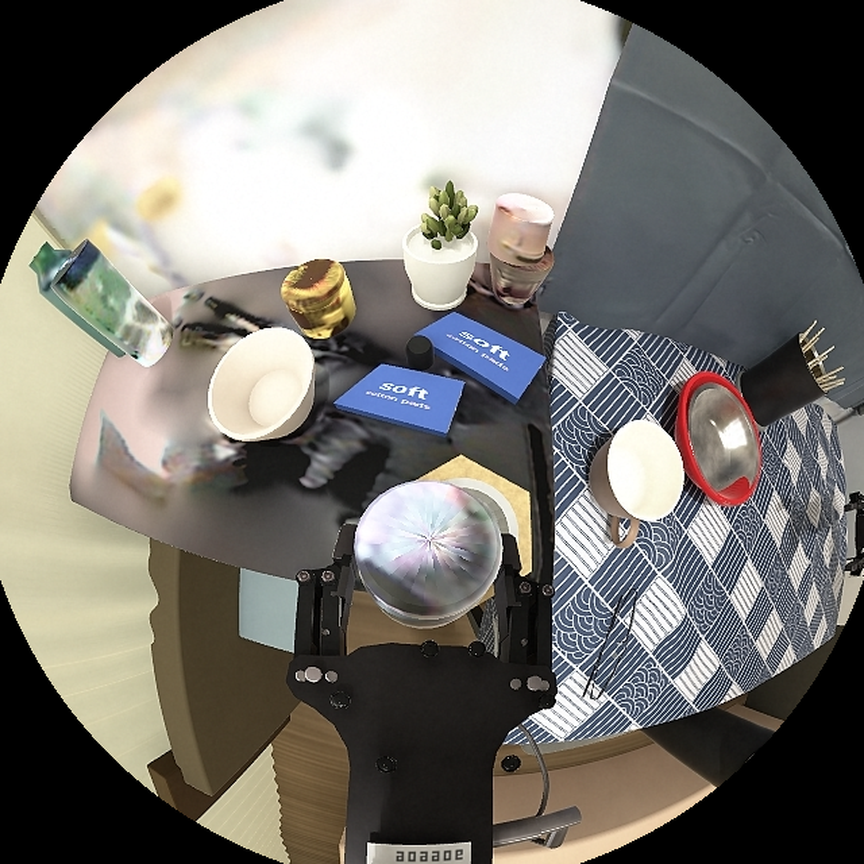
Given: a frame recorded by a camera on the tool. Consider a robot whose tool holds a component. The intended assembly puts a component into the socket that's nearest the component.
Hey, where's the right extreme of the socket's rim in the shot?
[509, 532]
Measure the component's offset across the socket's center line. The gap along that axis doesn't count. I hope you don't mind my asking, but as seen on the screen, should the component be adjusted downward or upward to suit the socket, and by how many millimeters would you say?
Upward, 20.9 mm
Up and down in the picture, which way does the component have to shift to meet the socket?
Up
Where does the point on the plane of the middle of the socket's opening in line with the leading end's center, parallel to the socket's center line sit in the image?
[425, 566]
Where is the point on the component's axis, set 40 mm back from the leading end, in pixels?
[428, 548]
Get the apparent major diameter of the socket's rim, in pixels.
95 px
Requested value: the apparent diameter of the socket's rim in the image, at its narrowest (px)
93 px
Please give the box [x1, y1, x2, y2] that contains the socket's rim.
[414, 487, 508, 581]
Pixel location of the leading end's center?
[424, 573]
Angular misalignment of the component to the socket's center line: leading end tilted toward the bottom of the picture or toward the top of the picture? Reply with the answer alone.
down
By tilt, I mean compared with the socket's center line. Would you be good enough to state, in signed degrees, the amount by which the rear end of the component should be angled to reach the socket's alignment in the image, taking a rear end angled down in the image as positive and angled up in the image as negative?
+24°
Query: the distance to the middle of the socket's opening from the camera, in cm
20.9 cm
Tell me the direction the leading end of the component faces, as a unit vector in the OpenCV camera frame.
[-0.07, 0.67, 0.74]
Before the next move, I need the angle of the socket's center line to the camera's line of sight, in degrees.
5°
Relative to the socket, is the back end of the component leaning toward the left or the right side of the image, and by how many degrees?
Toward the right side, 4 degrees
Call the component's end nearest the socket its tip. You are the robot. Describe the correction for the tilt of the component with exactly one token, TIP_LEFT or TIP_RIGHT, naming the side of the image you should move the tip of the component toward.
TIP_RIGHT
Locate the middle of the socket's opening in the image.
[462, 534]
